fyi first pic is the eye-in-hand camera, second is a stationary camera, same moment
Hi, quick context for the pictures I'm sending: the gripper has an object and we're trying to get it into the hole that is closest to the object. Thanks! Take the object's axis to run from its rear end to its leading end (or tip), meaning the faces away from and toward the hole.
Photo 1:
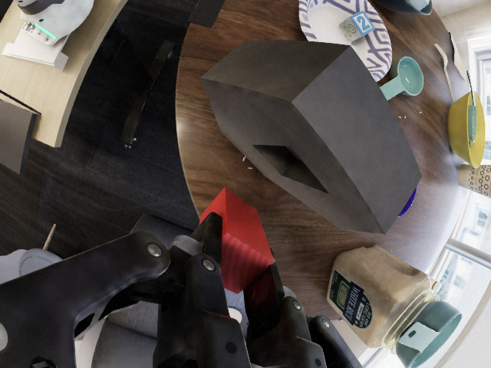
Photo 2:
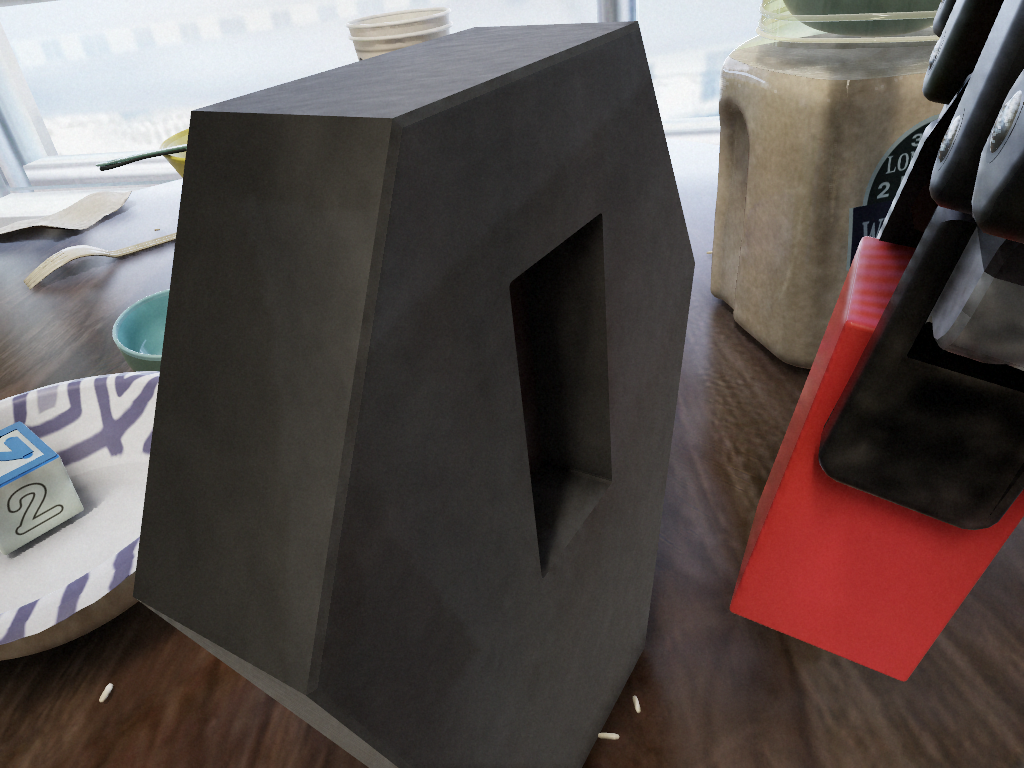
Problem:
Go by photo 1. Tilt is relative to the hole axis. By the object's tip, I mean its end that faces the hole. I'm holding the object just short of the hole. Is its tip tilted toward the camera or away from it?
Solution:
Toward the camera.

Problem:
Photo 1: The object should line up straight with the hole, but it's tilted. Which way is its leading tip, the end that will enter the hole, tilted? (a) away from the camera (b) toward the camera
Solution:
b

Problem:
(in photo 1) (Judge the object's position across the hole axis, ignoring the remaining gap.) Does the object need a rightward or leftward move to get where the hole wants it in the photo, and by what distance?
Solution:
Leftward, 5.0 mm

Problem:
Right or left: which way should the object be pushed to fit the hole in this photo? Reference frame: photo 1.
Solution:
It should be pushed to the left.

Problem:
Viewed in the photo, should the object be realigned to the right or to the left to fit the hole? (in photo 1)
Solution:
Left

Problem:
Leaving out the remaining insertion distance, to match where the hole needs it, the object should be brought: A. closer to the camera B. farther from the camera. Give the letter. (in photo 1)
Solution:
A

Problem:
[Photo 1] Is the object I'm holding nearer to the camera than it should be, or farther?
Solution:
It's farther than it should be.
